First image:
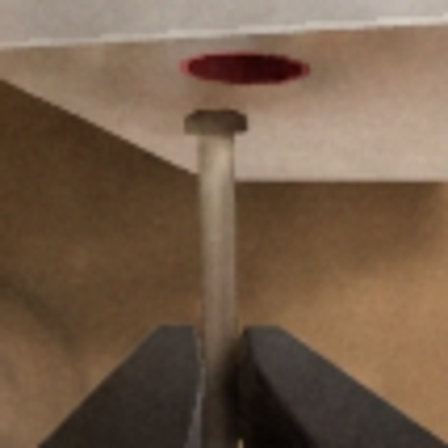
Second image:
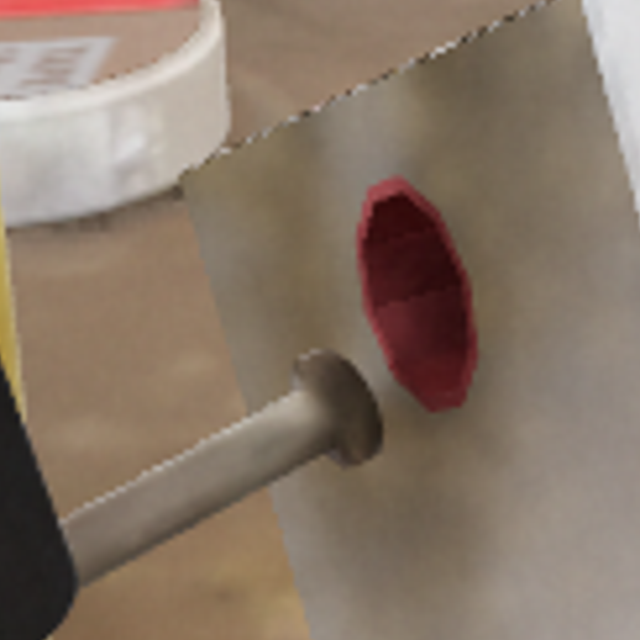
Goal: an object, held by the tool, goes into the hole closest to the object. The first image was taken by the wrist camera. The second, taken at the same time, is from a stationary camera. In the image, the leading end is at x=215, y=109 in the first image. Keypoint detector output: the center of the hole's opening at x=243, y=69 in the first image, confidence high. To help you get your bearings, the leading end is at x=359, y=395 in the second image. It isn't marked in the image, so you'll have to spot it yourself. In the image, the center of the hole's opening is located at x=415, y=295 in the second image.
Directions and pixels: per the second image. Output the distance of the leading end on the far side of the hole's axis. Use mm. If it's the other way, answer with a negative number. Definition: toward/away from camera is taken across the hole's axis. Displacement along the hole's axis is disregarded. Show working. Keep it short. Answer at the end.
The second image: leading end at x=359, y=395, hole at x=415, y=295
The first image: leading end at x=215, y=109, hole at x=243, y=69
Let g be the gap along the axis, d the offset away from the second image's camera, and s the offset downward in the second image
s ≈ 4.4 mm
In the second image it looks 4.5 mm out along the axis: 0.89 g + 0.46 d - 0.01 s = 4.5
In the first image it looks -2.7 mm across the axis (right is positive): -0.95 d + 0.3 s = -2.7
Solving: g = 2.9 mm, d = 4.2 mm
Answer: 4.2
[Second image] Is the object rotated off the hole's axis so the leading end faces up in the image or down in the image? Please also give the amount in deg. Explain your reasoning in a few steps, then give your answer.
Leading end at x=359, y=395
10 mm back along its center line: x=214, y=475
If it were straight, that would be at x=202, y=442
The difference has a component of 35.4 px down in the image
At about 18.36 px/mm, that's 35.4 / 18.36 = 1.9 mm
Its tail end leans asin(1.9 / 10) = 11° that way, so its leading end points up in the image
Answer: up, 11 deg
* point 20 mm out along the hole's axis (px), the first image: x=235, y=275
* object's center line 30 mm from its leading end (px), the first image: x=219, y=403
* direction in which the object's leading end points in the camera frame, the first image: [-0.01, -1.00, 0.00]
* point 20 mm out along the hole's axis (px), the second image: x=89, y=388
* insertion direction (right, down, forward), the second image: [0.85, -0.30, 0.43]
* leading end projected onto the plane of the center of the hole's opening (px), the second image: x=404, y=382
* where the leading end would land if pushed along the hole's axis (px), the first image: x=217, y=81
